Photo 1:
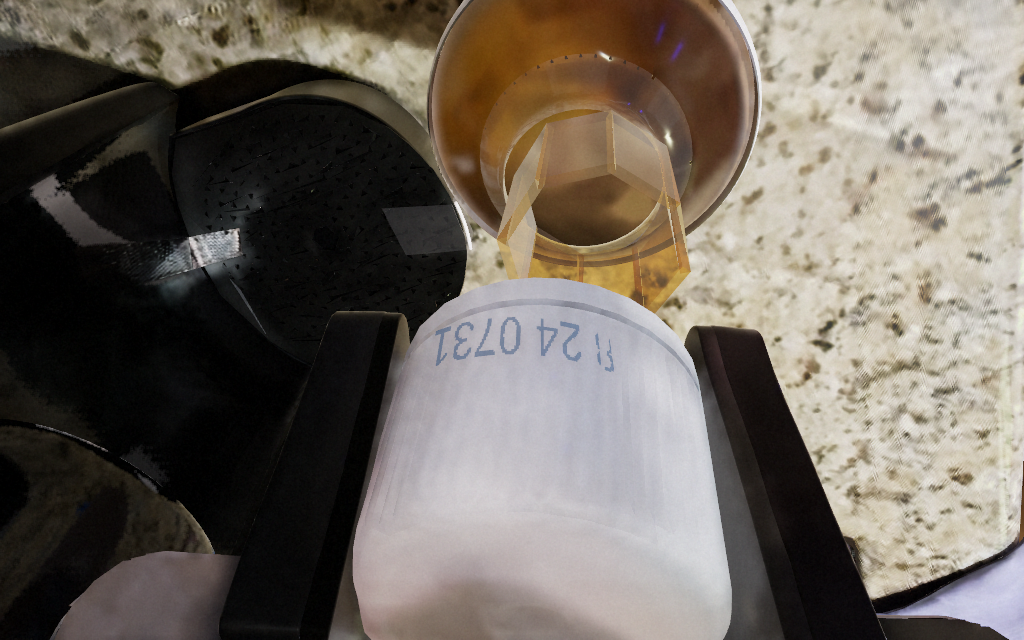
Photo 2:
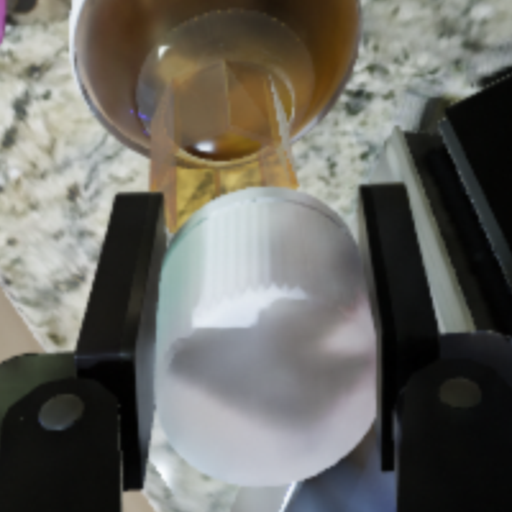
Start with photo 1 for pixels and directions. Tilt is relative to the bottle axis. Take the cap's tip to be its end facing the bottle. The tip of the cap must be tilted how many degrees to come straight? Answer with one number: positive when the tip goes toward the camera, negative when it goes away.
-7°
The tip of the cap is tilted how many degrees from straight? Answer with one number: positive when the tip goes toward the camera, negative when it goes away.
+7°
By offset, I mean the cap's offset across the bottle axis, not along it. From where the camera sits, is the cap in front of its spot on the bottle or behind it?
behind
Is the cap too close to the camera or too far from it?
Too far
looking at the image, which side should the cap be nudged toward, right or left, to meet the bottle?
right
